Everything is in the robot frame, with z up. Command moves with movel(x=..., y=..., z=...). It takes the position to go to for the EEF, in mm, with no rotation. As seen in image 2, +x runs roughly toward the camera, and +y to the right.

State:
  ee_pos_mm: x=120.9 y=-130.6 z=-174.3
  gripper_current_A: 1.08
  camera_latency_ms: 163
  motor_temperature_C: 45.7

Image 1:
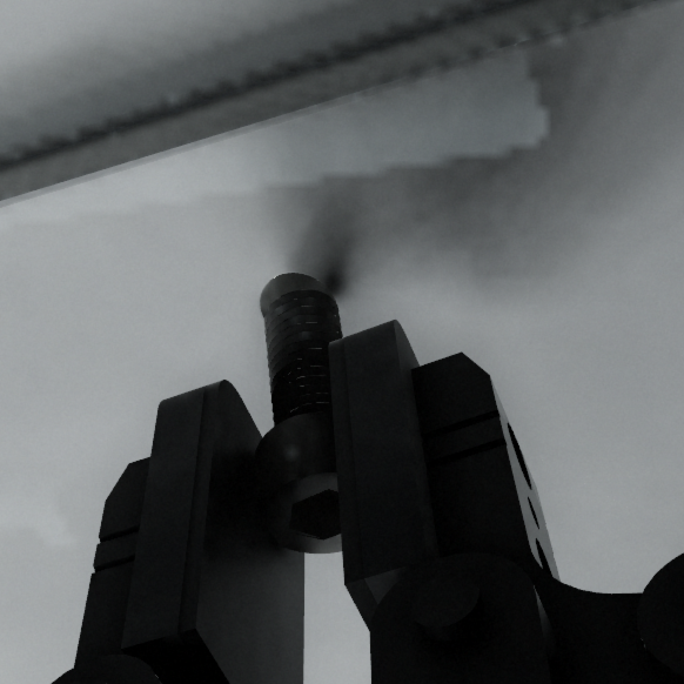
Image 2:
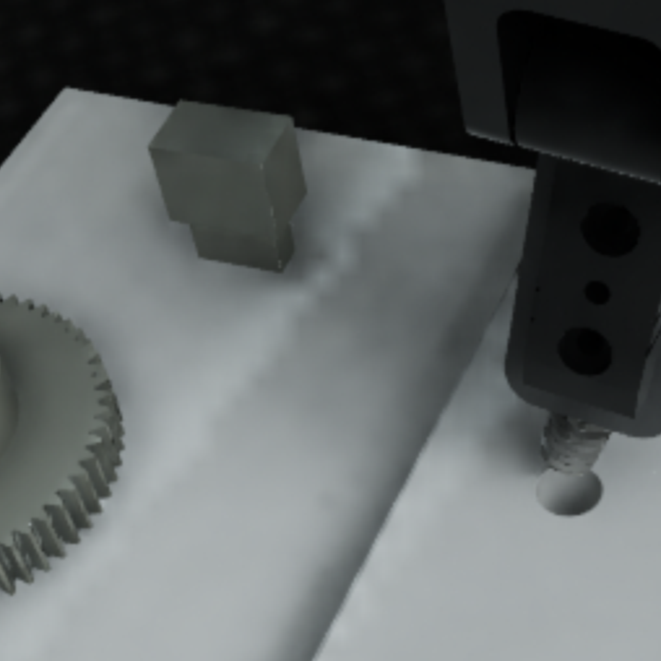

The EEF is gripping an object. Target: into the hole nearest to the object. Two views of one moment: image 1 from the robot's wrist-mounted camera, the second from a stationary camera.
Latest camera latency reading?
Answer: 163 ms
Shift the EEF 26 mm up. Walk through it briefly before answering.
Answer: Now at x=120.9 y=-130.6 z=-174.3
Move by x=0.0 y=0.0 z=26.0
x: 120.9 + 0.0 = 120.9
y: -130.6 + 0.0 = -130.6
z: -174.3 + 26.0 = -148.3
Answer: movel(x=120.9, y=-130.6, z=-148.3)
